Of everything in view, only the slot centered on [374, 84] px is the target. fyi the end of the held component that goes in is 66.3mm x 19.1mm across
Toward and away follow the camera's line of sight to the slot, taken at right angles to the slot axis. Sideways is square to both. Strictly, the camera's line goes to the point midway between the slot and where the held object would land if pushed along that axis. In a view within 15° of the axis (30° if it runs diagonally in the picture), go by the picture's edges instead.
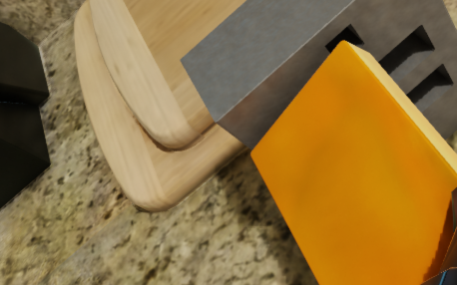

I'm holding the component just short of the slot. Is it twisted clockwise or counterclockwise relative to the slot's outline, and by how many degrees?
Counterclockwise, 18 degrees.
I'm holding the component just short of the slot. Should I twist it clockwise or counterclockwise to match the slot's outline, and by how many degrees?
Clockwise, 18 degrees.
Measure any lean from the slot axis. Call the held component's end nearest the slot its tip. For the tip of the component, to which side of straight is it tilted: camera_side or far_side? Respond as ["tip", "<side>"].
["tip", "camera_side"]
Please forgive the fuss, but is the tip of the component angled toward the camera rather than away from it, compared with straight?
Yes
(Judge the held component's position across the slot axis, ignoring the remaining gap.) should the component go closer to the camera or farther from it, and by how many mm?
farther from the camera, 28 mm
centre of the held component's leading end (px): [307, 102]
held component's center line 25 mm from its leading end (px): [336, 143]
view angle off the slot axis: 49°
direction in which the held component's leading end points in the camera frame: [-0.49, -0.68, 0.55]
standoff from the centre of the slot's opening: 8 mm
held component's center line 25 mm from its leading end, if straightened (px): [335, 137]
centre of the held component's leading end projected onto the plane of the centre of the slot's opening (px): [300, 93]
